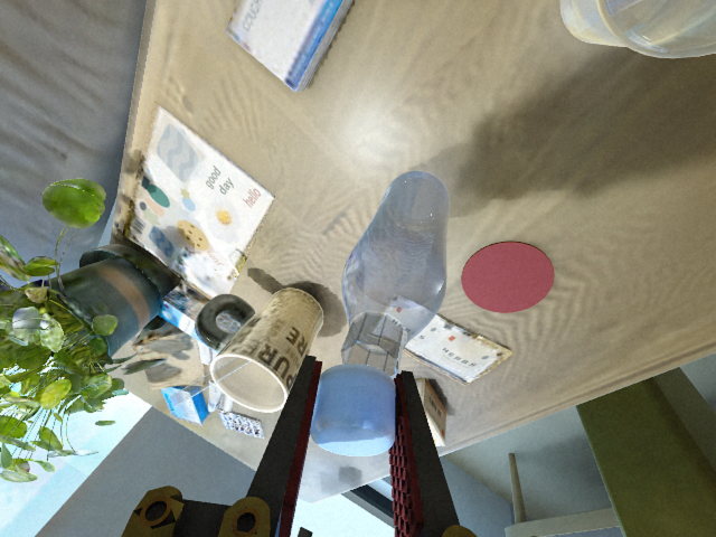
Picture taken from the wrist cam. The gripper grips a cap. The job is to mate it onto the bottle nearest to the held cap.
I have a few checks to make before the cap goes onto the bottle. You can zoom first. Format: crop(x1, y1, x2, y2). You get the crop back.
crop(280, 310, 450, 480)
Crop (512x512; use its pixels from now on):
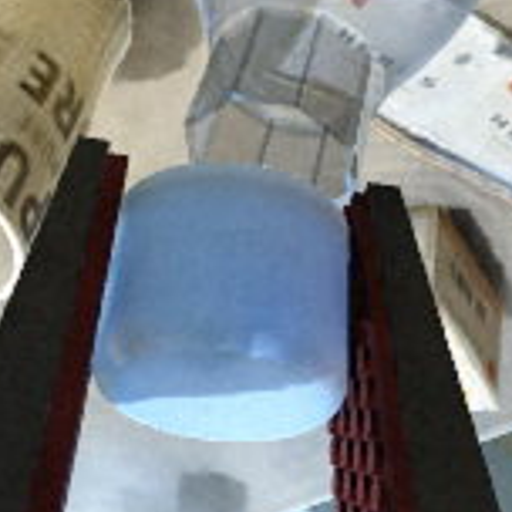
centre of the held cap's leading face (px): (231, 223)
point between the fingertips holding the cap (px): (225, 238)
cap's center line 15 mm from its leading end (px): (222, 333)
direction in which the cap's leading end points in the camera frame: [0.07, -0.64, 0.77]
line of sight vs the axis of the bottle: 50 degrees
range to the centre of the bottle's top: 13.9 cm
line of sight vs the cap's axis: 60 degrees

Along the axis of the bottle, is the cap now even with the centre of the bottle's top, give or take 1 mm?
no
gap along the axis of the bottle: 9.0 mm
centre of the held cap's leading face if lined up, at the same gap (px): (254, 210)
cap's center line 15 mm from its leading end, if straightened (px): (200, 321)

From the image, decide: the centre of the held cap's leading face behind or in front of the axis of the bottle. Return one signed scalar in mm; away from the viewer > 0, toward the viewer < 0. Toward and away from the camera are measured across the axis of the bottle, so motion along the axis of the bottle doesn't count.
4.2

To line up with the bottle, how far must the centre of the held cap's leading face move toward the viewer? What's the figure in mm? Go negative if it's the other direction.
4.2

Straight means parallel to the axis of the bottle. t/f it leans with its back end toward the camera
false

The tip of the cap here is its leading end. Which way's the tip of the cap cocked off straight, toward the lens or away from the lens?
Toward
